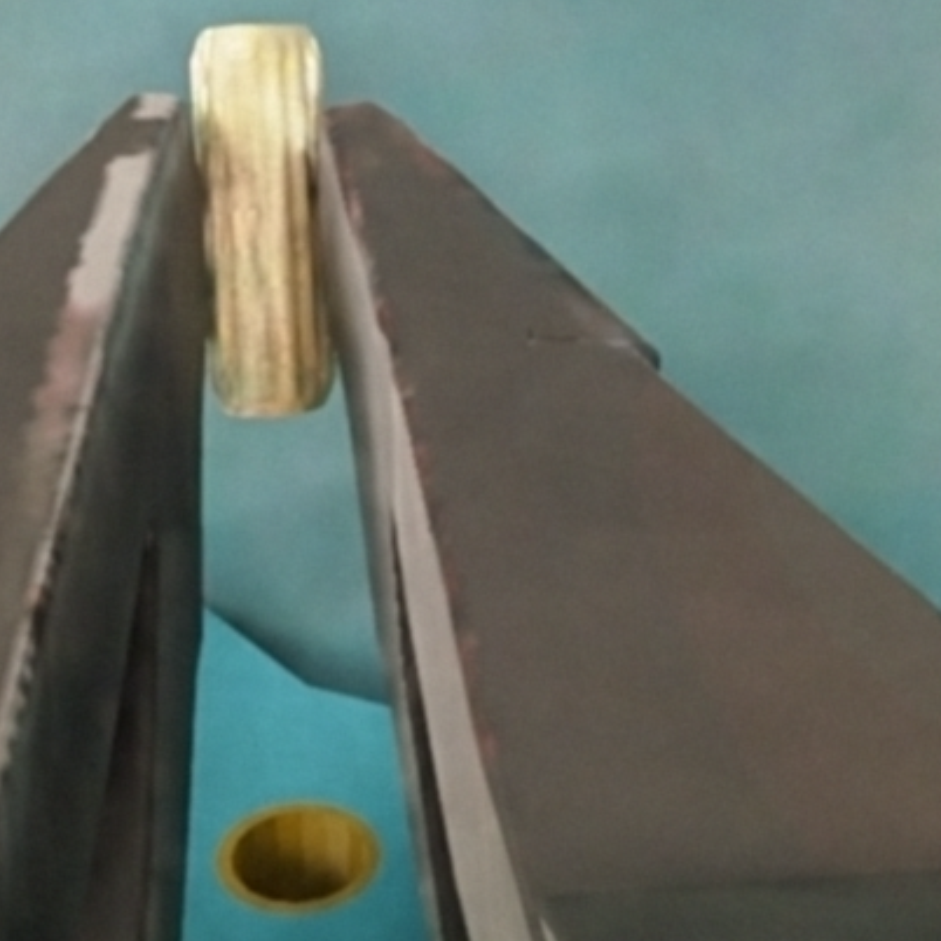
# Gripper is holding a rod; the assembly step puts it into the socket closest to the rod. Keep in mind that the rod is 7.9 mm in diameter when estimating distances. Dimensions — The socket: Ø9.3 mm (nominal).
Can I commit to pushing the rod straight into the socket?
Not yet. Tilt the rod's back end 14° toward the viewer, pivoting on its leading end. Then slide it straight in.
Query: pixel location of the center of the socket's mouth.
[298, 855]
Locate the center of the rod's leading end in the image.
[274, 407]
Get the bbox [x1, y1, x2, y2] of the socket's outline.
[231, 812, 365, 902]
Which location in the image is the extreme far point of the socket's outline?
[295, 811]
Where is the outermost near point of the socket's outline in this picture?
[301, 903]
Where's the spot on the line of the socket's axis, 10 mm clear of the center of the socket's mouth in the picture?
[290, 731]
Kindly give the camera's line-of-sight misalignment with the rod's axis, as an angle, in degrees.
81°
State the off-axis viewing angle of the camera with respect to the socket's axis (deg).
51°
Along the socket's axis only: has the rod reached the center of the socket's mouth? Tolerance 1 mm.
no
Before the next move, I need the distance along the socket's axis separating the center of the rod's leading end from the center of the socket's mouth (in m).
0.0336 m
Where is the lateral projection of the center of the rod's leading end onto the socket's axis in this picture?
[269, 407]
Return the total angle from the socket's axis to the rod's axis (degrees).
14°
